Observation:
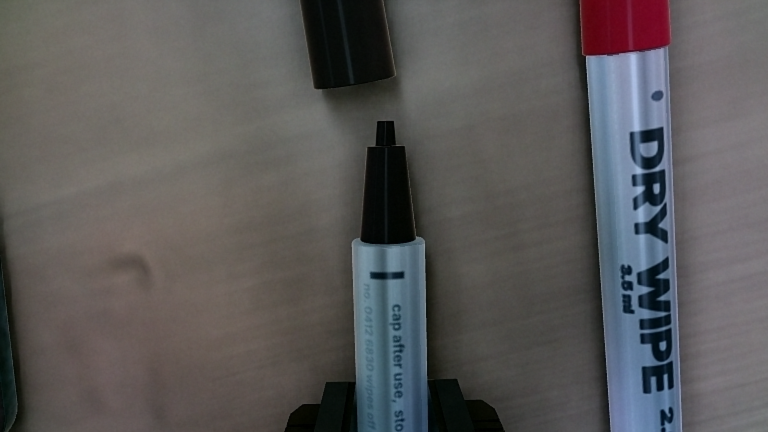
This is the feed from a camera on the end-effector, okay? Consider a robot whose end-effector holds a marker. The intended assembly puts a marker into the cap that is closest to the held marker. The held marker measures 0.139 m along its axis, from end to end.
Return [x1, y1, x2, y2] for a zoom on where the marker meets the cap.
[250, 40, 490, 280]
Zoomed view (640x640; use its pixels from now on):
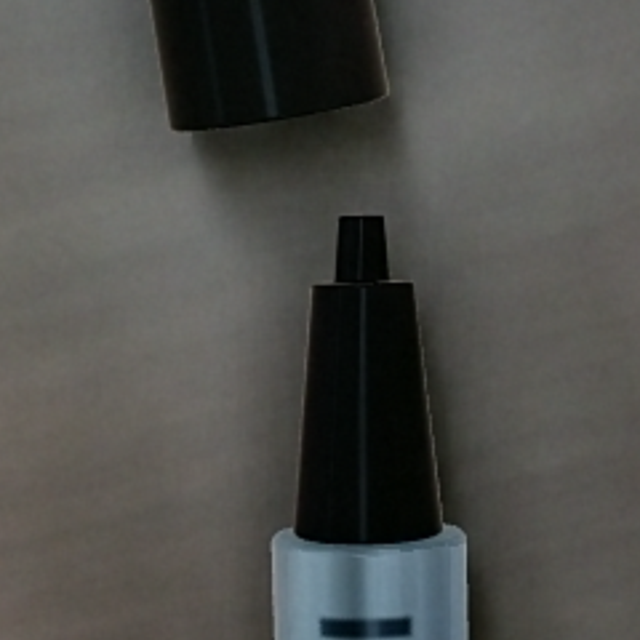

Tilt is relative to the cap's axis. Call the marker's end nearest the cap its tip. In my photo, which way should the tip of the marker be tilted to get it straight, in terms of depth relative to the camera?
Toward the camera

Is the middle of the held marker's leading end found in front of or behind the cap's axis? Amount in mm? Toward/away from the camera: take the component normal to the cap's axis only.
Can't tell exactly from this view: somewhere between 3 mm in front and 11 mm behind. A closer look or another angle would help.
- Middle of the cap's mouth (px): (280, 113)
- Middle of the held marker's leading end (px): (360, 215)
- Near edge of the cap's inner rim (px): (279, 119)
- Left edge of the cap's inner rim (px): (185, 129)
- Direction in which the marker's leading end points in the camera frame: [-0.02, -0.99, -0.13]
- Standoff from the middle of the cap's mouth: 9 mm
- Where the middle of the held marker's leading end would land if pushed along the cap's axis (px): (342, 101)
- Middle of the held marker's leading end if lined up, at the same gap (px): (299, 229)
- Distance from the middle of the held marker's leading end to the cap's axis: 5 mm
